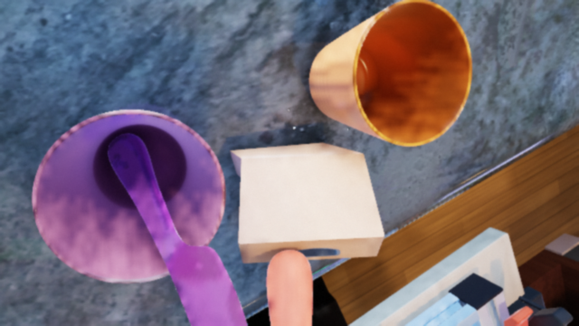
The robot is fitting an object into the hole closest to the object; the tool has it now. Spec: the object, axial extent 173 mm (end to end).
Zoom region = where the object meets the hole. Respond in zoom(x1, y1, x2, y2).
zoom(190, 176, 340, 326)
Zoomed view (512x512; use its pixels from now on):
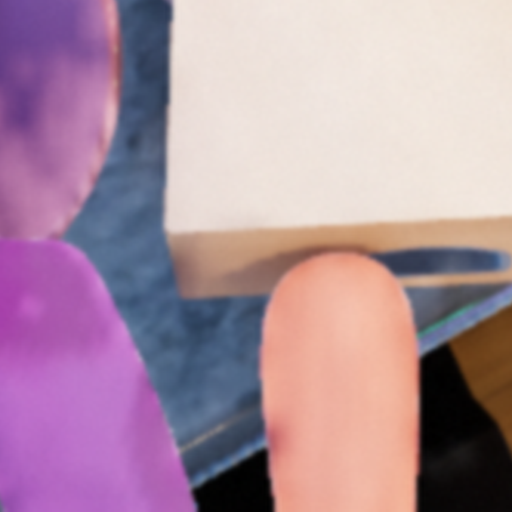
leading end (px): (338, 260)
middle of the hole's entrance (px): (425, 261)
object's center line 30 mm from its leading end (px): (347, 456)
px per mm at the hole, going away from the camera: 3.1
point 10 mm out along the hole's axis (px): (432, 322)
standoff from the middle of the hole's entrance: 1.4 mm
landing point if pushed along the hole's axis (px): (337, 251)
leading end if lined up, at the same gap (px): (426, 270)

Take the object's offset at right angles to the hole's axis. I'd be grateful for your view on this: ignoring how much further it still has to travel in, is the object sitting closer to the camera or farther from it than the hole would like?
closer

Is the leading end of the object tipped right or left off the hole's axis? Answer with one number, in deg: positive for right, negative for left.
+1

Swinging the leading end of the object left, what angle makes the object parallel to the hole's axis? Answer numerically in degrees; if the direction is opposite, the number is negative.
+1
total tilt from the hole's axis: 3 degrees
